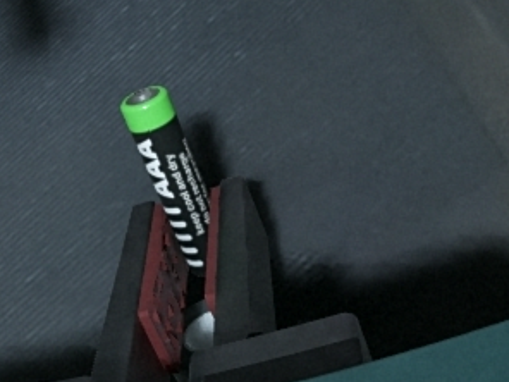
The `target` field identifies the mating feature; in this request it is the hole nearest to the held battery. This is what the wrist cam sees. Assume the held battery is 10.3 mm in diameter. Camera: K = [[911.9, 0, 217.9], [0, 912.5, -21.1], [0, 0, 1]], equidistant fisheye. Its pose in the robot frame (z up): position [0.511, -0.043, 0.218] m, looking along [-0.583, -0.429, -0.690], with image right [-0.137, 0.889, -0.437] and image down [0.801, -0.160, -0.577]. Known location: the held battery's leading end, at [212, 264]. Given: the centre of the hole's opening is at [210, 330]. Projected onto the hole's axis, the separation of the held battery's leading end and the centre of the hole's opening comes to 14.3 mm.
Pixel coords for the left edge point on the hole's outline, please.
[186, 343]

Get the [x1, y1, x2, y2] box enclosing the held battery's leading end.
[191, 250, 234, 278]

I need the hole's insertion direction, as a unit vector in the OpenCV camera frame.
[0.39, 0.87, 0.30]

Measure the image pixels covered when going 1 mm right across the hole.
4.4

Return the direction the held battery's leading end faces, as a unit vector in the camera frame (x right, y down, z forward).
[0.33, 0.91, 0.24]

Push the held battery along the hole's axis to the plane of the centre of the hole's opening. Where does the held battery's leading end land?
[237, 308]

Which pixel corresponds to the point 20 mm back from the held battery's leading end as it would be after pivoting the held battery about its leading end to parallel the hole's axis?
[175, 196]

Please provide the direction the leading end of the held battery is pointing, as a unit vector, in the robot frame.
[0.54, 0.05, -0.84]

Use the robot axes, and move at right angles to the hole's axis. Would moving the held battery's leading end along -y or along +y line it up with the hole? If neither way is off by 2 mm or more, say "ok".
-y

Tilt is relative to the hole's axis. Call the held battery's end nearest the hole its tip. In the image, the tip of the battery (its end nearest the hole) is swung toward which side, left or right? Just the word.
left

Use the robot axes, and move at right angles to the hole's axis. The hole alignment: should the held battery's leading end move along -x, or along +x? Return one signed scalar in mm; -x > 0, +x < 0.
-6.2

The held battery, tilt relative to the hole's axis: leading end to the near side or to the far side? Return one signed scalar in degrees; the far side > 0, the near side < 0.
-3

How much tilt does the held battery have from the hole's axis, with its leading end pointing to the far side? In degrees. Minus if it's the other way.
-3

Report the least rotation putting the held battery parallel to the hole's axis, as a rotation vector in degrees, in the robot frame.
[2, 5, 1]

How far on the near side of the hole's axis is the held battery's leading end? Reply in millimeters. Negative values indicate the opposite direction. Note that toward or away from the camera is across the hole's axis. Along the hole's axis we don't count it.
-2.4

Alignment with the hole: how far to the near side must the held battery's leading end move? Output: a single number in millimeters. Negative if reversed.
+2.4

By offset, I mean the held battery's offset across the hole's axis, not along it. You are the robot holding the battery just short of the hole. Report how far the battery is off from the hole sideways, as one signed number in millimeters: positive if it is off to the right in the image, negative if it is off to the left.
+7.9 mm
